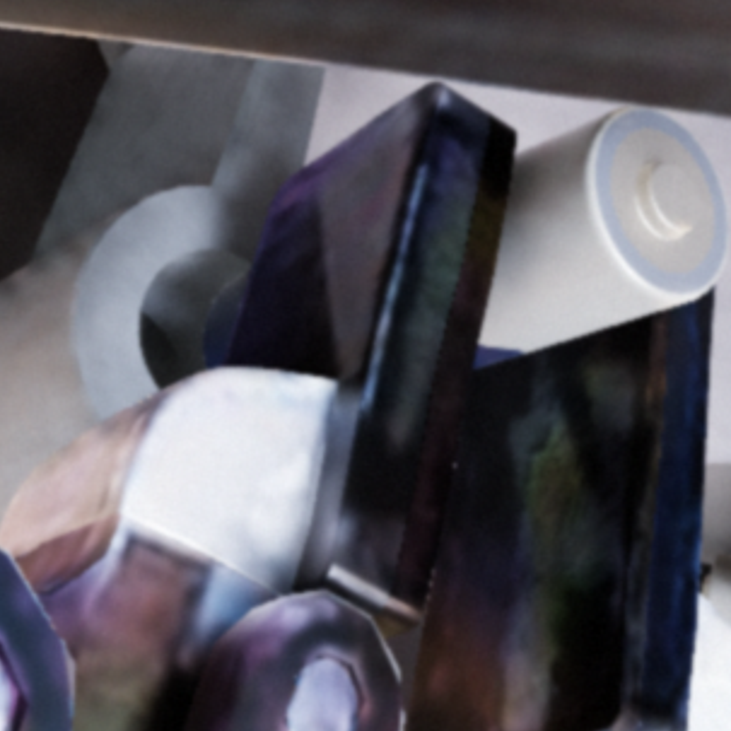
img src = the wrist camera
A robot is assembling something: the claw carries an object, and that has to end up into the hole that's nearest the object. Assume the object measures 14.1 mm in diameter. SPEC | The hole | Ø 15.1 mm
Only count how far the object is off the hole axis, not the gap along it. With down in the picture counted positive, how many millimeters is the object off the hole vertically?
3.1 mm
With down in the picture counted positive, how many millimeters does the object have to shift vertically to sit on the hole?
-3.1 mm
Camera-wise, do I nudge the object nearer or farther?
nearer
